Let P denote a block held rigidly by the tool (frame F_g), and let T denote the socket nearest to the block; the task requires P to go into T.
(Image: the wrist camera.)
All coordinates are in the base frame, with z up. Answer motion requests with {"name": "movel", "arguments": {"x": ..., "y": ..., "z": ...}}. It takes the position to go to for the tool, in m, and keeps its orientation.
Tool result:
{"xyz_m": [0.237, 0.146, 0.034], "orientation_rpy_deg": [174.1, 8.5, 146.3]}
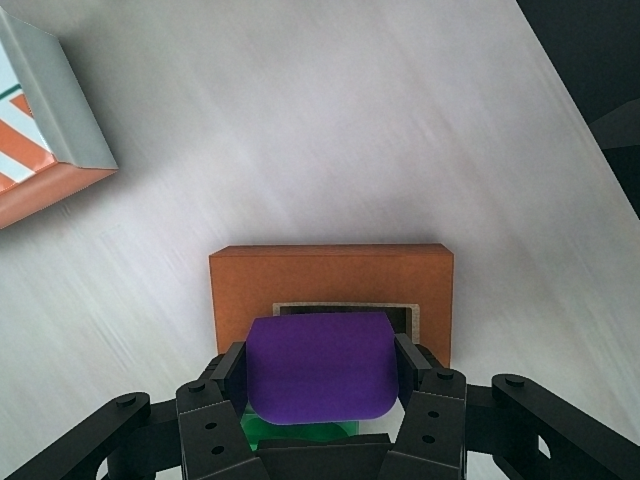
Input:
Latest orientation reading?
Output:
[174.1, 8.5, 146.3]
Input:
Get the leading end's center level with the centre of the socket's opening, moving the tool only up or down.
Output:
{"name": "movel", "arguments": {"x": 0.237, "y": 0.146, "z": 0.029}}
